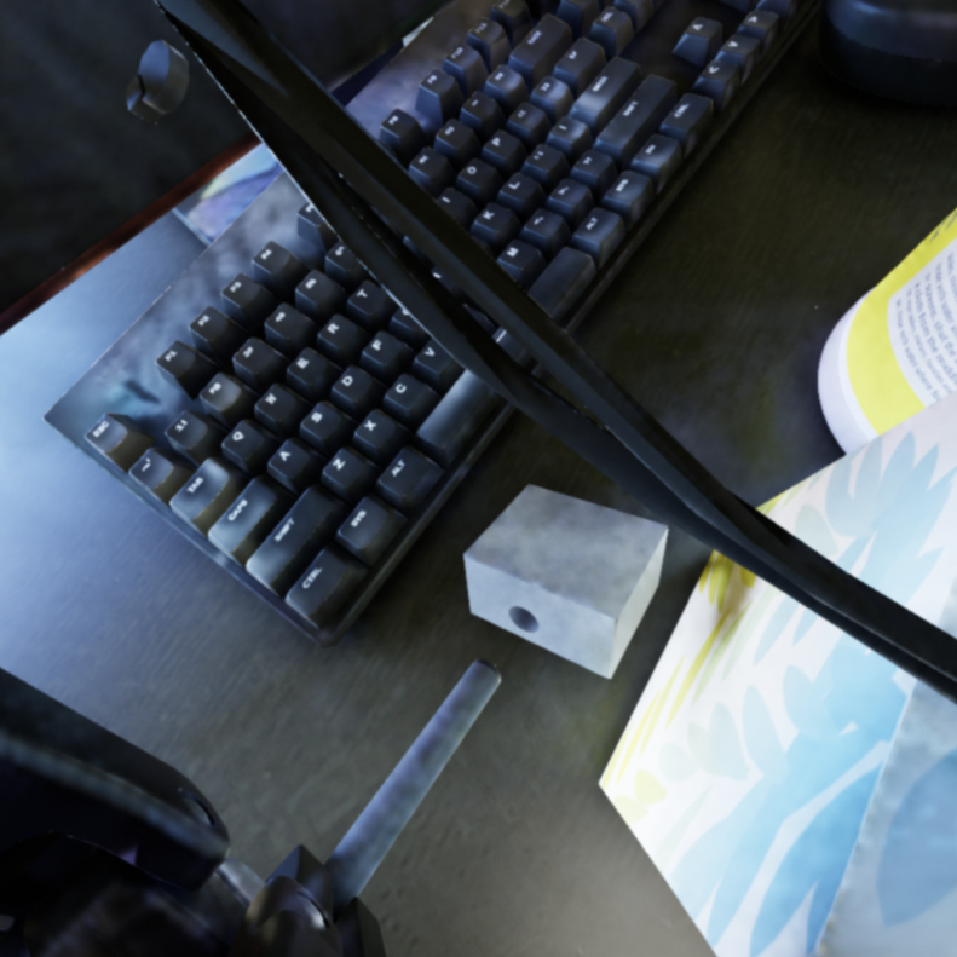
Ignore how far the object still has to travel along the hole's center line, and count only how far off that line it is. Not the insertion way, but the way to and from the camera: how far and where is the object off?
5 mm too close to the camera

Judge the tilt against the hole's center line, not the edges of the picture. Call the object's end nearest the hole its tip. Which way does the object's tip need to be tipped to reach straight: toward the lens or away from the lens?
Toward the lens, by 4.0°.

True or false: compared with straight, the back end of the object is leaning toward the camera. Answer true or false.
true

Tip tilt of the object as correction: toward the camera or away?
As correction, the tip should be tilted 4.0° toward the camera.
